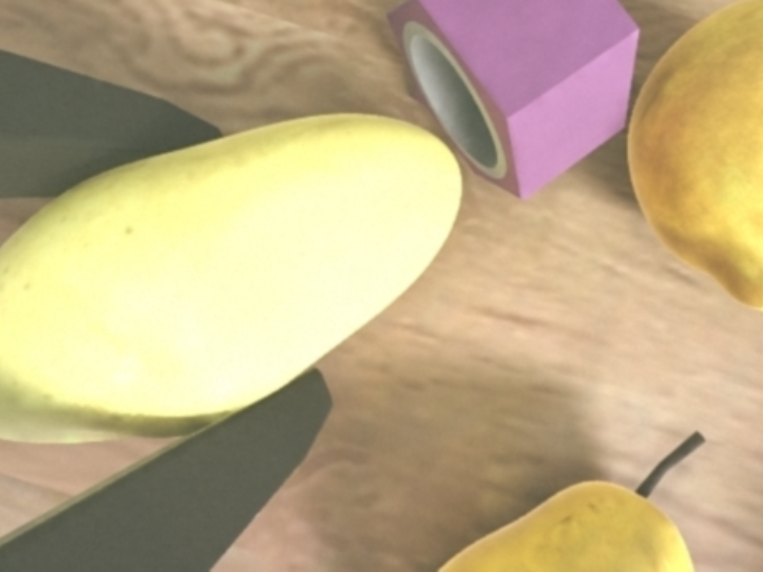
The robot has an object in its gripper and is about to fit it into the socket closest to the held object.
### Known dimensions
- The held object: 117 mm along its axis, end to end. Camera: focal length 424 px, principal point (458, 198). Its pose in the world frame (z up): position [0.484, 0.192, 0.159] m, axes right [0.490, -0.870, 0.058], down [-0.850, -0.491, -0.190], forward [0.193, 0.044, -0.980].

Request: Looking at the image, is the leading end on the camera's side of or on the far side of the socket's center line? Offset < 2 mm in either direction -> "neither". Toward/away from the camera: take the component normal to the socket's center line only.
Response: Camera's side
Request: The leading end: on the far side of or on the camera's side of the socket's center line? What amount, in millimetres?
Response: Camera's side, 6 mm
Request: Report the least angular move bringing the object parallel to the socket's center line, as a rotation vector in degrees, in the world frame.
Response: [2, 5, 11]
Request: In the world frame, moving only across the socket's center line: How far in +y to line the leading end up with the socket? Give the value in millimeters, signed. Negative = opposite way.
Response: 11
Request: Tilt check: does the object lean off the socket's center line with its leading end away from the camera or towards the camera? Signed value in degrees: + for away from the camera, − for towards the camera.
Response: -8
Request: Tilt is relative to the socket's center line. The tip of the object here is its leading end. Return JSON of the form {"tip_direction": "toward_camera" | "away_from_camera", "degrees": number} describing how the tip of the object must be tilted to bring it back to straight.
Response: {"tip_direction": "away_from_camera", "degrees": 8}
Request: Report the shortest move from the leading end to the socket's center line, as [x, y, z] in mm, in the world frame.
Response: [5.2, 11.4, -2.6]
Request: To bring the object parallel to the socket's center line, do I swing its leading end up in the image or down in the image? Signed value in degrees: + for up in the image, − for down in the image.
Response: 9
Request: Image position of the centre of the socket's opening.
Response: (452, 105)
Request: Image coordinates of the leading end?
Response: (455, 160)
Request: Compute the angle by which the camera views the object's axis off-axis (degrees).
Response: 86 deg
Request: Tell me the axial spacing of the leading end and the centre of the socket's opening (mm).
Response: 8 mm
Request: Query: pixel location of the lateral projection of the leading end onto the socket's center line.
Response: (425, 123)
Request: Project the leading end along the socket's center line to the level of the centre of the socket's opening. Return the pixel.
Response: (483, 141)
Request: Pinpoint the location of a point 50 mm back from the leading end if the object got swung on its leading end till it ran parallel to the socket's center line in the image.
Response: (270, 288)
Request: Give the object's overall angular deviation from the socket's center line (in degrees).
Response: 12 deg
